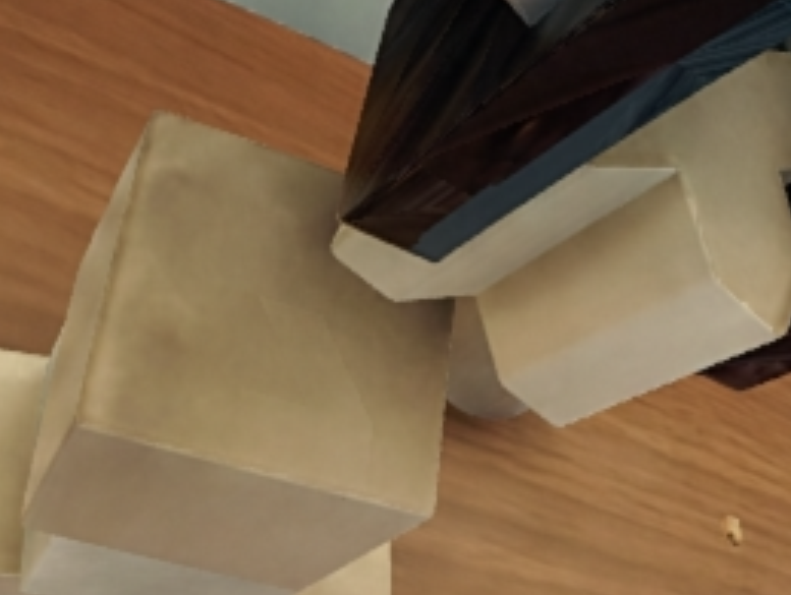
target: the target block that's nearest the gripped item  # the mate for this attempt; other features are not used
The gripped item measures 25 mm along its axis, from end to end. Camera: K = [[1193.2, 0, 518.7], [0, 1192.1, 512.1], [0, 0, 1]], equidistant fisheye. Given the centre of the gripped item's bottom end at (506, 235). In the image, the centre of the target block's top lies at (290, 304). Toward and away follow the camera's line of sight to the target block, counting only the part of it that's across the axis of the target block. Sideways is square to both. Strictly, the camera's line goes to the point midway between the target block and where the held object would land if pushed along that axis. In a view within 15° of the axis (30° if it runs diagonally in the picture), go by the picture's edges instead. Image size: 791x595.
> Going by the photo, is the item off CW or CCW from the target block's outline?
It's off 20° CW.
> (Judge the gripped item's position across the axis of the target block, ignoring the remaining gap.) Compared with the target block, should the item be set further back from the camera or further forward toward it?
Further forward
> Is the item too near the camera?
No
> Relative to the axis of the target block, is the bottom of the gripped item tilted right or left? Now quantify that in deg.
5° left
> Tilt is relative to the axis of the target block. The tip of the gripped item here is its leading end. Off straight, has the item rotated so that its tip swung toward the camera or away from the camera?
Away from the camera
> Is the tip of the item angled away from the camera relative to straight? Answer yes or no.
yes
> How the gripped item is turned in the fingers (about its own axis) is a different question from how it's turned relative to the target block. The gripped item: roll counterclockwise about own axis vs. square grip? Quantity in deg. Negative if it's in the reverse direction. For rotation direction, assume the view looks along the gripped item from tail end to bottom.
-18
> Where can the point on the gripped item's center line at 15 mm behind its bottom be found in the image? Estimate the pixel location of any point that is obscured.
(619, 161)
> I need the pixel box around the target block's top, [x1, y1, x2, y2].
[71, 102, 469, 520]
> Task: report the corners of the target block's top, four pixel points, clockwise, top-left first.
(154, 102), (469, 213), (438, 520), (71, 425)
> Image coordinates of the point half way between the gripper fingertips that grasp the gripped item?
(564, 201)
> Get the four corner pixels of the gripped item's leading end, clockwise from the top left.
(457, 54), (656, 226), (560, 433), (323, 251)
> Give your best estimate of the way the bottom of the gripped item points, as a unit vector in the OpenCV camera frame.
[-0.55, 0.18, 0.82]
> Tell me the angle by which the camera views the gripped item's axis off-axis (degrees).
40
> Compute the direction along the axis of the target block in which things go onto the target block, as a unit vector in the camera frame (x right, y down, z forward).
[-0.51, 0.26, 0.82]
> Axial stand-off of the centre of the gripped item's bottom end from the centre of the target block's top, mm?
7 mm
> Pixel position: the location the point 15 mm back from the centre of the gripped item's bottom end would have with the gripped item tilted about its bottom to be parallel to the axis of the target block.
(612, 144)
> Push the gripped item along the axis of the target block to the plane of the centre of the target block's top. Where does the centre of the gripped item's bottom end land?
(464, 272)
